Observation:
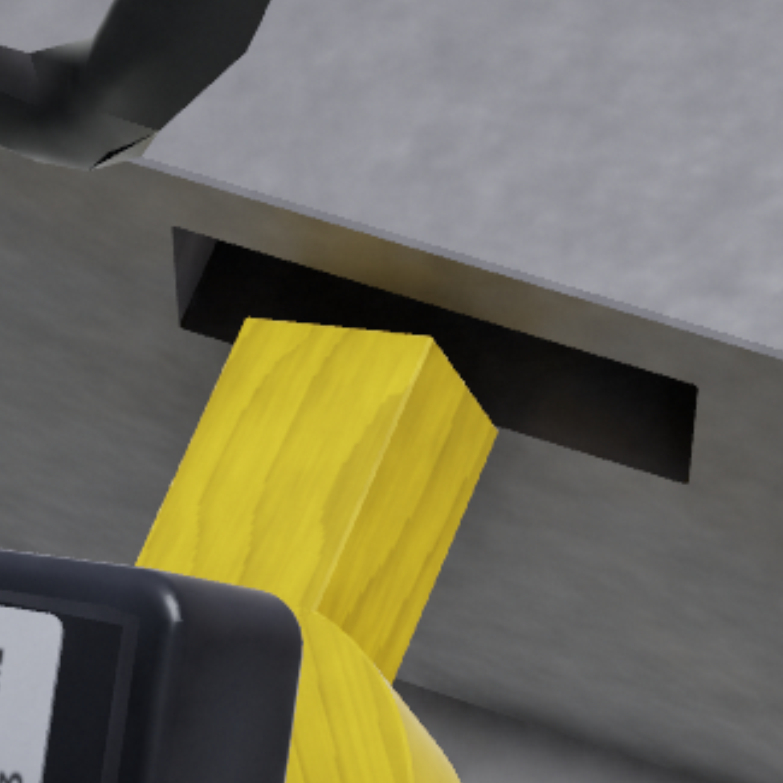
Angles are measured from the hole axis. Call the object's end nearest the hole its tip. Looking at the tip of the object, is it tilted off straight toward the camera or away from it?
Toward
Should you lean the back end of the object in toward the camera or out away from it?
toward
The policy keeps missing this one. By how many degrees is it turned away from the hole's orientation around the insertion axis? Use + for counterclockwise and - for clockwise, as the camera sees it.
24°
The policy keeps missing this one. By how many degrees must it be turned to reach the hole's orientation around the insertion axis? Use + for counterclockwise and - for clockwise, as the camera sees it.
-24°
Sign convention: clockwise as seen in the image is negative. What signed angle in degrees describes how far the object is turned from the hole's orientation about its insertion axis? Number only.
24
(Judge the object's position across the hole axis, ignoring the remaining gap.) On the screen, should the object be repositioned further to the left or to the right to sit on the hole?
It should be repositioned further to the right.
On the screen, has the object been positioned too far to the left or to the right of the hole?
It has been positioned too far to the left.
